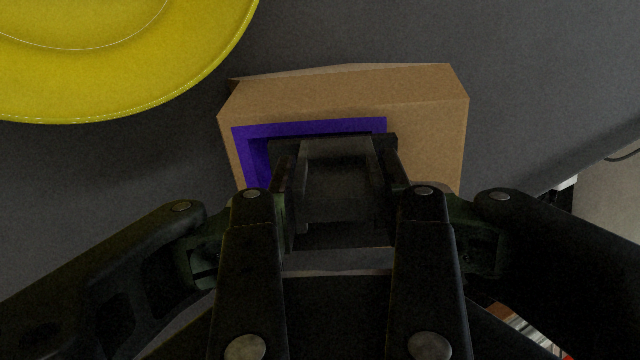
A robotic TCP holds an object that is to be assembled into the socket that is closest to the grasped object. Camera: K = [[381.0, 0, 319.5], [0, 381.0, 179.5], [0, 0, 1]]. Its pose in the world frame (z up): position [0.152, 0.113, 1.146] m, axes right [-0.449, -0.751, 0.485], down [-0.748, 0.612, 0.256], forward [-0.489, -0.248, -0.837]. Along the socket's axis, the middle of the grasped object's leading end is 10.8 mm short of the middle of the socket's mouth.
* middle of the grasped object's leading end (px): (335, 194)
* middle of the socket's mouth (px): (316, 187)
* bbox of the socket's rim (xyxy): [246, 130, 376, 234]
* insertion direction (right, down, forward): [0.08, -0.58, 0.81]
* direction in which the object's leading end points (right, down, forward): [0.02, -0.42, 0.91]
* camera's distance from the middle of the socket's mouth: 20.0 cm
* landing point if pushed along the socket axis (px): (336, 182)
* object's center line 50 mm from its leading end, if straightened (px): (329, 274)

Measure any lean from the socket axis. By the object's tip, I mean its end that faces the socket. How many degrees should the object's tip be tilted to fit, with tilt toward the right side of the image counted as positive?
2°

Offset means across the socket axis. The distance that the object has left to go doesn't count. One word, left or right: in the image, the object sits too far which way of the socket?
right

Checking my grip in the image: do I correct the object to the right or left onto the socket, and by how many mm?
Left, 10.1 mm

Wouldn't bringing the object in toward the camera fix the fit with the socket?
No

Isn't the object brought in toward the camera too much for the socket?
Yes

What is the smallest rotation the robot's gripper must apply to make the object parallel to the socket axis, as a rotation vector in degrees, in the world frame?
[-8, -6, 5]

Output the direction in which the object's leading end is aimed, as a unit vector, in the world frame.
[-0.14, -0.50, -0.86]

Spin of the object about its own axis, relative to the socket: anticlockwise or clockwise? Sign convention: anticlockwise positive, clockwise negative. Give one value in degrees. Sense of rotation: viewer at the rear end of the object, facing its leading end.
-2

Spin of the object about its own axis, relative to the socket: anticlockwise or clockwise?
clockwise

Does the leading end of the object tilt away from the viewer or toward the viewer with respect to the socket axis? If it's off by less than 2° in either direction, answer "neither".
away
